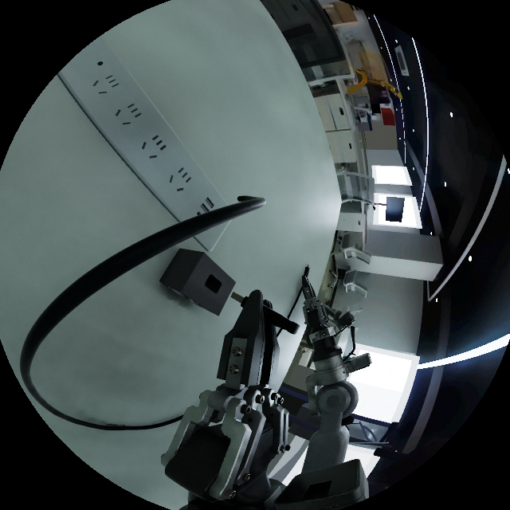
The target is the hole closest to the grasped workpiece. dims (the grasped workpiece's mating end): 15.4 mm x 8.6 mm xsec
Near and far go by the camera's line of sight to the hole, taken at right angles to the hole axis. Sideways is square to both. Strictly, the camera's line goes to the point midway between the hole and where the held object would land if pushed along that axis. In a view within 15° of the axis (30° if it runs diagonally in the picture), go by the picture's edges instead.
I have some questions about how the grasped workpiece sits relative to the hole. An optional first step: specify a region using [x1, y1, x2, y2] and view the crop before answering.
[160, 220, 300, 360]
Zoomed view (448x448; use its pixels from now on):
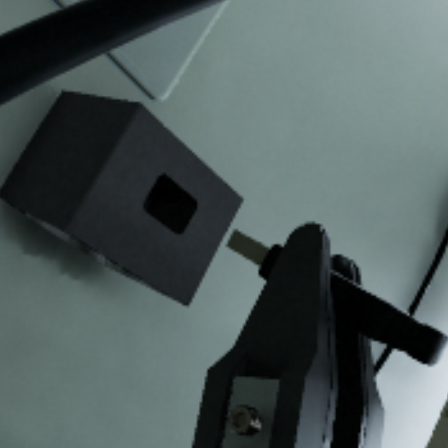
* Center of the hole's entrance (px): [171, 205]
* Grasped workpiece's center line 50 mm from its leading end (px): [421, 341]
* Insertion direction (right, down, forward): [-0.80, -0.11, 0.59]
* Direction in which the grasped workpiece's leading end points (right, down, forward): [-0.72, -0.24, 0.65]
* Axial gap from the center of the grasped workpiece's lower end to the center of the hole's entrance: 31.0 mm
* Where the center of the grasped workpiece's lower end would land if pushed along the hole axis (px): [160, 215]
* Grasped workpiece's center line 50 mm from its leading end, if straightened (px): [440, 303]
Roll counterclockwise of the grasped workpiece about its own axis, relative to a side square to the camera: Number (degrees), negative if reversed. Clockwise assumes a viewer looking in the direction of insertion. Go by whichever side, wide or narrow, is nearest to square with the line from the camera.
3
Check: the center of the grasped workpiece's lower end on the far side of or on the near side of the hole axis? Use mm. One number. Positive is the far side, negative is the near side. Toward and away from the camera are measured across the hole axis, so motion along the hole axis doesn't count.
-2.7
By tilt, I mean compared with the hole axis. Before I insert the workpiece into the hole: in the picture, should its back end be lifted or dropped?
Lifted
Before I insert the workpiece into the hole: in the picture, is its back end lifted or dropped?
Dropped
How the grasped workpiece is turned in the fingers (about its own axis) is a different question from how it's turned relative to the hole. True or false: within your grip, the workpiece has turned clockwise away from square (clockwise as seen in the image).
False
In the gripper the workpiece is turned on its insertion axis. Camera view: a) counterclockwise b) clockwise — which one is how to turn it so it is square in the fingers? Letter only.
b
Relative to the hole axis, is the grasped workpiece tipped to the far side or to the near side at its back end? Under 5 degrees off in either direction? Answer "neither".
neither
